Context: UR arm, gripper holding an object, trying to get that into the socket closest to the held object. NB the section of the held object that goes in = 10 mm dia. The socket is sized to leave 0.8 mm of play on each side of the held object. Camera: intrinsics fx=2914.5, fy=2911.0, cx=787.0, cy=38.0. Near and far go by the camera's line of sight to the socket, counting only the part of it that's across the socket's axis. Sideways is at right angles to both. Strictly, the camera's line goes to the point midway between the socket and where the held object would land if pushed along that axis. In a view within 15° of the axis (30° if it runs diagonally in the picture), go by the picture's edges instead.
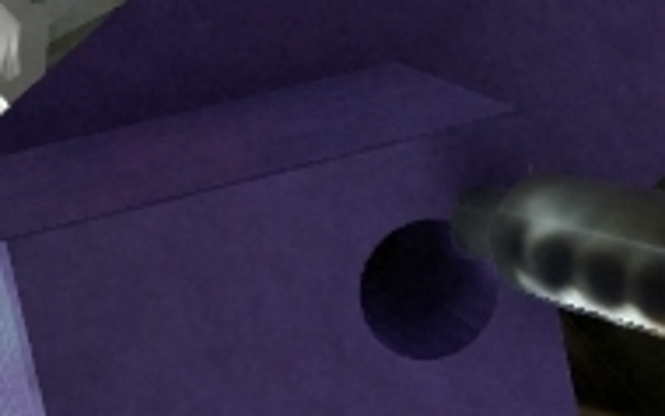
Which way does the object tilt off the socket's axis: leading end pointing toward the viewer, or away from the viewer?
Toward
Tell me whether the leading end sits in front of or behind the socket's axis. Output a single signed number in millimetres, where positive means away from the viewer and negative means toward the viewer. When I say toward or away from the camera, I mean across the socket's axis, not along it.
+1
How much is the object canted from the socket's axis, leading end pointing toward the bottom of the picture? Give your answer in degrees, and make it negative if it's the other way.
+5
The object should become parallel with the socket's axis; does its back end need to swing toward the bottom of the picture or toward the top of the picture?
Down
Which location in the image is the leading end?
(486, 220)
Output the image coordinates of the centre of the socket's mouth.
(429, 289)
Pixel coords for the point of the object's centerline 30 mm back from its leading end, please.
(646, 259)
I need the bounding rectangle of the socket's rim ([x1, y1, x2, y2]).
[359, 218, 498, 360]
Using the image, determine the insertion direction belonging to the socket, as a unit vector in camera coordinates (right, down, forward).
[-0.39, -0.10, 0.91]
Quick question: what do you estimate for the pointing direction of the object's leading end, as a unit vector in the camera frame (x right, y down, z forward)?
[-0.47, -0.04, 0.88]
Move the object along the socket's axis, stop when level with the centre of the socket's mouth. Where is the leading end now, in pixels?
(480, 217)
